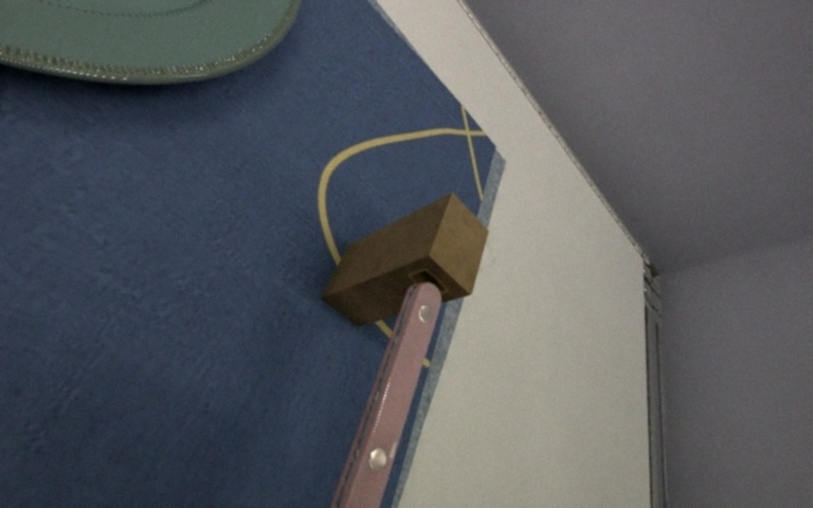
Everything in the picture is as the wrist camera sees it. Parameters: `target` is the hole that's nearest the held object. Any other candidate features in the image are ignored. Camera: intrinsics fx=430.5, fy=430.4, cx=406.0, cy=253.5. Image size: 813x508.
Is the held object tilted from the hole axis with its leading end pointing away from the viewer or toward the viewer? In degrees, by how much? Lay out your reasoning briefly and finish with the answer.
If it were straight, the held object would be seen about 56° from end-on
It's seen about 65° from end-on
Its tail end leans 65 - 56 = 9° away from the viewer, so its leading end points toward the viewer
Final answer: Toward, 9 deg

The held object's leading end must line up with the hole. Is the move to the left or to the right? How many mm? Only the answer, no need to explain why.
Left, 0.2 mm

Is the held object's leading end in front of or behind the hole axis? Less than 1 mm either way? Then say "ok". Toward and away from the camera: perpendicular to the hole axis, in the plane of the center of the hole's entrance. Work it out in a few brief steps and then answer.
Leading end at (427, 285), hole at (428, 282)
Gap along the axis ≈ 4.6 mm
Pushed straight in, it lands at (431, 276)
Its miss has a component of 7.4 px toward the viewer
Scale that way ≈ 1.56 px/mm
Offset = 7.4 / 1.56 = 4.7 mm
Final answer: In front

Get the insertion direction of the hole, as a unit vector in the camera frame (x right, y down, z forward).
[0.30, -0.74, 0.60]

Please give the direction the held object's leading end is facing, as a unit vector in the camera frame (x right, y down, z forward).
[0.31, -0.82, 0.48]

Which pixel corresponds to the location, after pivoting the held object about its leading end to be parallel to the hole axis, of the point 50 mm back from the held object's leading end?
(380, 421)

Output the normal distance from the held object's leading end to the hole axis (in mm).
4.8 mm
